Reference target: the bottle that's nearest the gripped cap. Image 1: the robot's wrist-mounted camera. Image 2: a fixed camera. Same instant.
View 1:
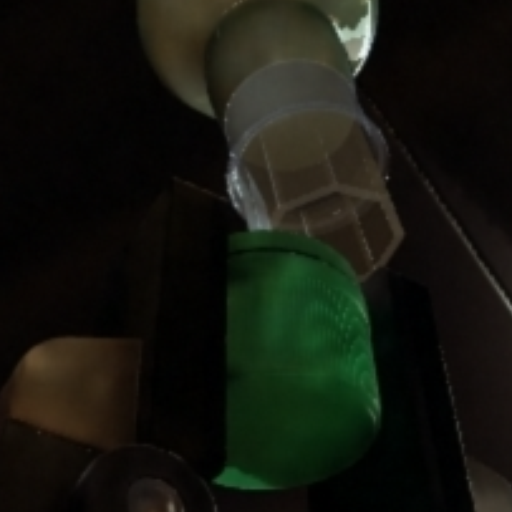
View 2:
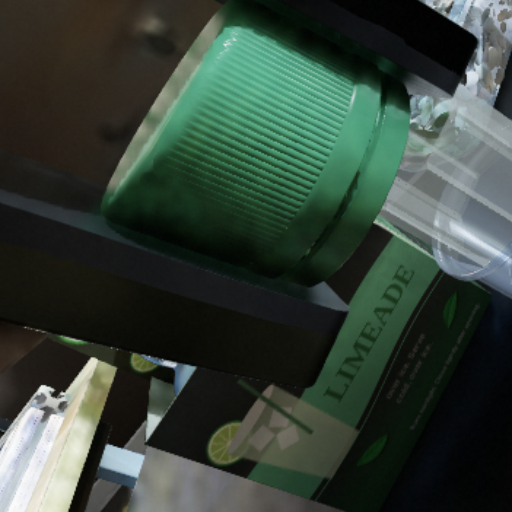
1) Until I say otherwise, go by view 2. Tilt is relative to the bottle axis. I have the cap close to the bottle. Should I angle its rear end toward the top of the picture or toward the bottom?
Top

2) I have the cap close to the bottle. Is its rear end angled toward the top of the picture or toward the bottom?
Bottom

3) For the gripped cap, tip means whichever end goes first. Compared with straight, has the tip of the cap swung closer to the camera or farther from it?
farther

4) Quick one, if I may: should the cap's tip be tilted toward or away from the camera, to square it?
Toward

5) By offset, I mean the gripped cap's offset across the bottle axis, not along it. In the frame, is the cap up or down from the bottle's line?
It's down from the line in the frame.

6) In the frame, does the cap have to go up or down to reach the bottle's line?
It has to go up in the frame.

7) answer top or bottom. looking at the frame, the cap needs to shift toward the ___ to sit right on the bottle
top

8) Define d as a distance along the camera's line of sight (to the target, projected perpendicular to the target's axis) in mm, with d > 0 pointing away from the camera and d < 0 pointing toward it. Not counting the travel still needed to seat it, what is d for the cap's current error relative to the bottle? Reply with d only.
-7.6

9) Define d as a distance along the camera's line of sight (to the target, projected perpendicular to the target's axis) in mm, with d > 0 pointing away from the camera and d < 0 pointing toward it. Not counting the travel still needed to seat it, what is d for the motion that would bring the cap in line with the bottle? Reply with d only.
7.6
